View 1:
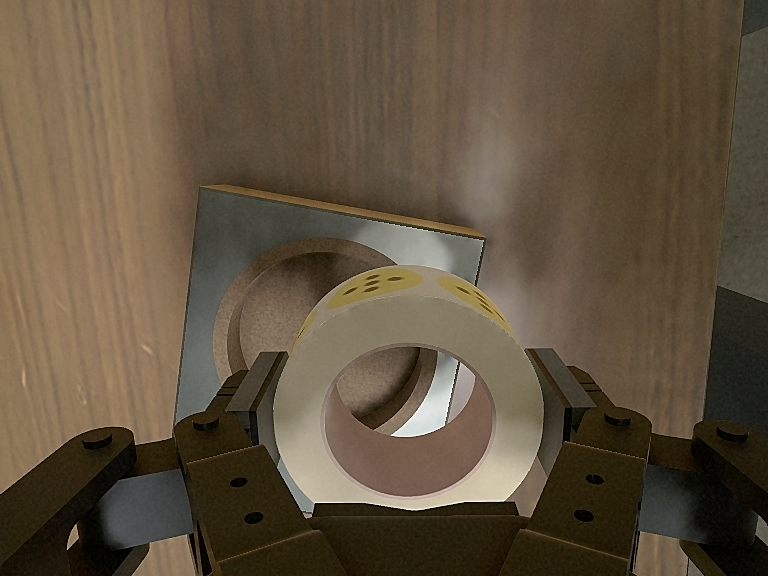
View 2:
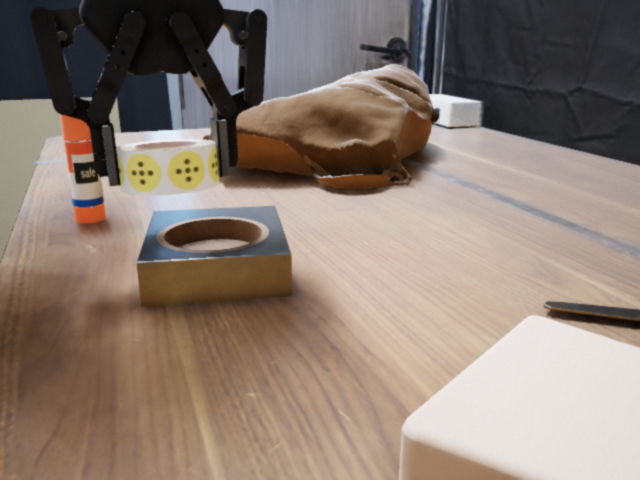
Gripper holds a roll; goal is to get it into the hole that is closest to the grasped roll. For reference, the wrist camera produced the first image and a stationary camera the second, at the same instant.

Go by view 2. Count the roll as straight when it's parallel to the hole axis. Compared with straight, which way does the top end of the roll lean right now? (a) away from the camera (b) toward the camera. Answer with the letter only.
a

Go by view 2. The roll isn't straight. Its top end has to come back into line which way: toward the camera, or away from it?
toward

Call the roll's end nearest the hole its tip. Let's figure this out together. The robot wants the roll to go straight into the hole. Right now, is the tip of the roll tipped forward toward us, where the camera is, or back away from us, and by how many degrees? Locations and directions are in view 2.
Forward toward us, 4.7 degrees.

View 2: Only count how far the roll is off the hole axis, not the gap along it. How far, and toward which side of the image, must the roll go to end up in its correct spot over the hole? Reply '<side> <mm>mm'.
right 26mm

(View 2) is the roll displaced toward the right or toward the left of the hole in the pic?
toward the left

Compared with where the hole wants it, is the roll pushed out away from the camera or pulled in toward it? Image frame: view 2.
Pulled in

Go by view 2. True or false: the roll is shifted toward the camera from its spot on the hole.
True

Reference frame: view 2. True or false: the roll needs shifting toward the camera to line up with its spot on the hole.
False
